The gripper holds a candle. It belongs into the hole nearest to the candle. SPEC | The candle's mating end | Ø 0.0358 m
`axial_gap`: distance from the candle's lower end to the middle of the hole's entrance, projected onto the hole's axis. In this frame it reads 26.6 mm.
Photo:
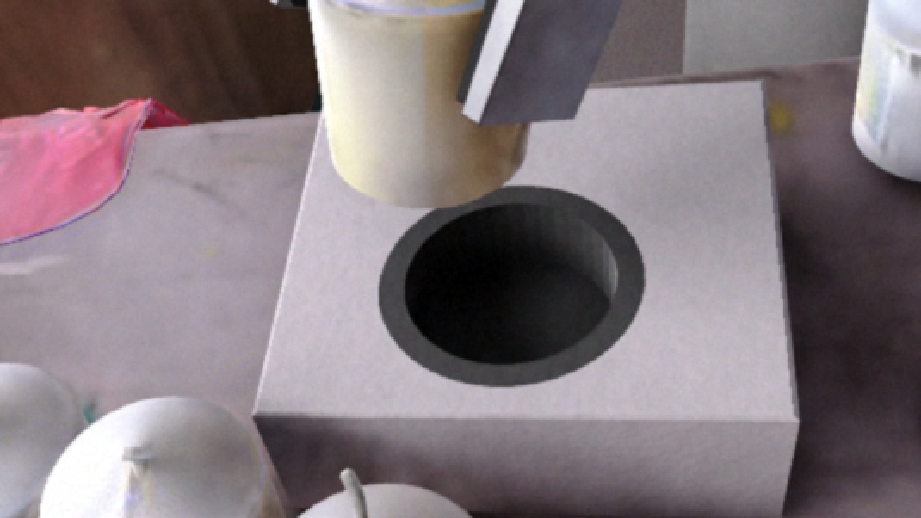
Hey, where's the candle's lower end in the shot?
(428, 153)
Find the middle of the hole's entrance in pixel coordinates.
(509, 279)
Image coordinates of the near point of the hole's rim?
(523, 363)
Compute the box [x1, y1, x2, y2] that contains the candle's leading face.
[335, 99, 523, 214]
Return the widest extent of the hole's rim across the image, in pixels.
213 px
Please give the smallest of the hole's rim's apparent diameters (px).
159 px
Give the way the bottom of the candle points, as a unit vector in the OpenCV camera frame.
[0.05, 0.68, 0.73]
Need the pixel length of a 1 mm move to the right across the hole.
5.4
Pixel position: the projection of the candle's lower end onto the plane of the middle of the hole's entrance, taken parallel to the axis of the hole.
(447, 255)
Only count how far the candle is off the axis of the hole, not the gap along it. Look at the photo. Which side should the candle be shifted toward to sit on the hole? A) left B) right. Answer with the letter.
B
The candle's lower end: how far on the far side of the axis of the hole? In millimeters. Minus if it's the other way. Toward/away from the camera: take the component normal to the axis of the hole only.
+9
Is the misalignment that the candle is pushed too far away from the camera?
Yes
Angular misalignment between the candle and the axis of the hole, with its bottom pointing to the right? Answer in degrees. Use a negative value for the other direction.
-7
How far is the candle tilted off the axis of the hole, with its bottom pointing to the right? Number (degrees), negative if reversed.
-7
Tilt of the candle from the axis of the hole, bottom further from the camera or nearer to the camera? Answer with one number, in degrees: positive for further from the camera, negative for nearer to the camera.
-5
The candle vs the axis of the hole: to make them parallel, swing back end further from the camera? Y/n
No
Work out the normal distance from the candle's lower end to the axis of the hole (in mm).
14 mm
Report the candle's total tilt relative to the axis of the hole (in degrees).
9°
